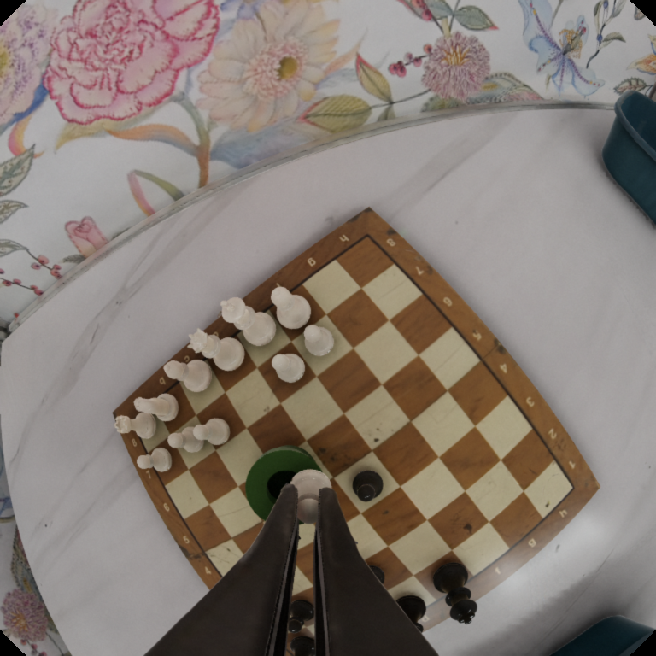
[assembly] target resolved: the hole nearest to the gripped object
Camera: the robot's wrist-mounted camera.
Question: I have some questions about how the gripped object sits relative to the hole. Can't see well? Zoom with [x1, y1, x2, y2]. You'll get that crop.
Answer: [210, 390, 350, 530]
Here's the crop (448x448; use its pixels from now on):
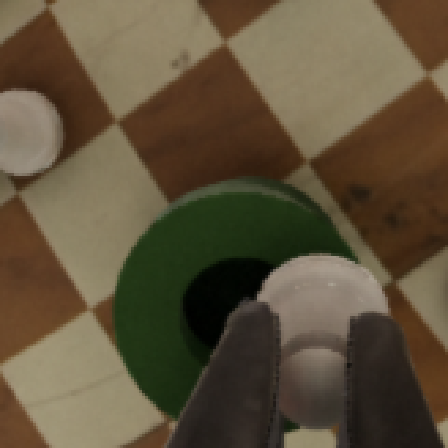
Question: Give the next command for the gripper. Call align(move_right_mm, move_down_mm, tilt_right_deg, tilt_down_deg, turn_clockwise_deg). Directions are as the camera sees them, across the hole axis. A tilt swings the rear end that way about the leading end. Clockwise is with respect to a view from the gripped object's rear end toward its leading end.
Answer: align(-8.8, 2.9, 7, -13, 0)
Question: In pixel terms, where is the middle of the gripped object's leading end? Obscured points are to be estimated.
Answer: (321,313)
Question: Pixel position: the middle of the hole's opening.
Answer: (243,319)
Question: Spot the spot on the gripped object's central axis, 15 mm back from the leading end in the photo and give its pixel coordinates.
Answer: (318,368)
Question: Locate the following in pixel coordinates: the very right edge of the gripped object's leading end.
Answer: (389,315)
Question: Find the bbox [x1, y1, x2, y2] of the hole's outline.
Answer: [179, 257, 307, 379]
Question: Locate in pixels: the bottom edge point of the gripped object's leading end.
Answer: (322,371)
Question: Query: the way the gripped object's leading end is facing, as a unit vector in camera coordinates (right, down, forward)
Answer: [-0.03, 0.11, 0.99]
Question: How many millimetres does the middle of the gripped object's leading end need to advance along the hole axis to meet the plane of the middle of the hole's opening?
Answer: Hard to tell from nearly end-on: probably 3 to 17 mm. A side view would settle it.
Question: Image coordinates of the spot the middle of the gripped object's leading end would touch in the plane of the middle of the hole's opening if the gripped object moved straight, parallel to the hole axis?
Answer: (311,298)
